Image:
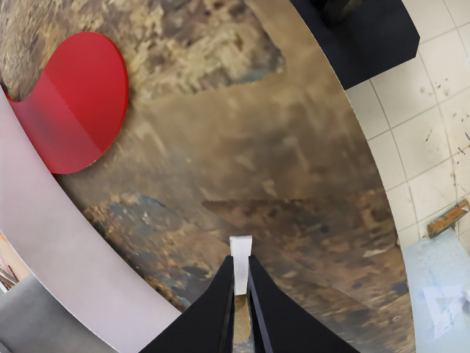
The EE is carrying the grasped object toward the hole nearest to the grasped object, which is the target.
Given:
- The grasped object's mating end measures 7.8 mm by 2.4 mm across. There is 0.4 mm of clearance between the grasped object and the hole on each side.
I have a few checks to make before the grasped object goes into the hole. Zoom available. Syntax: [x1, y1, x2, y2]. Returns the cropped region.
[210, 250, 310, 350]
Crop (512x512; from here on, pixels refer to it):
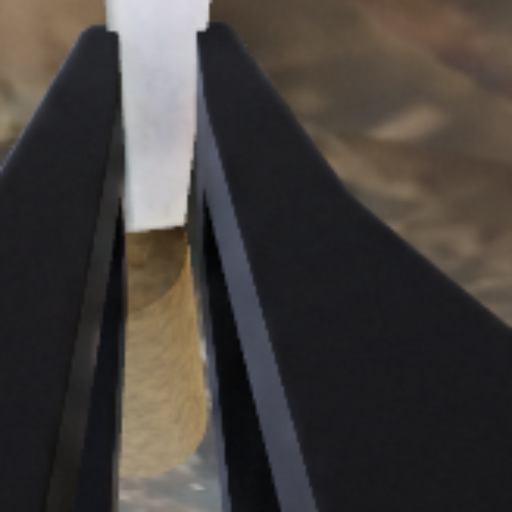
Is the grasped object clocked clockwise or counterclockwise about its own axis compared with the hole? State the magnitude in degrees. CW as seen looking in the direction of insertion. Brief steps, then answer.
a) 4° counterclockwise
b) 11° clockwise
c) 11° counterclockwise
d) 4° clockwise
Across its leading end, its midline runs from (125, 223) to (183, 223)
Matched to the hole, that would run from (126, 219) to (183, 228)
So it's rolled about 11° counterclockwise
Final answer: c
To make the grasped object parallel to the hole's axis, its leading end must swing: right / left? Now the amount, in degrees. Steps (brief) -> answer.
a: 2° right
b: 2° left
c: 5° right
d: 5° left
Leading end at (154, 223)
20 mm back along its center line: (155, 87)
If it were straight, that would be at (136, 86)
The difference has a component of 19.2 px right
At about 11.13 px/mm, that's 19.2 / 11.13 = 1.7 mm
Its rear end leans asin(1.7 / 20) = 5° that way, so its leading end points left
Final answer: c
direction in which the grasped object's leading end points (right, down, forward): [0.01, 0.92, 0.40]
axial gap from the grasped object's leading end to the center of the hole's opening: 3.9 mm
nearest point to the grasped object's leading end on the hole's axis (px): (100, 230)
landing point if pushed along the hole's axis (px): (158, 246)
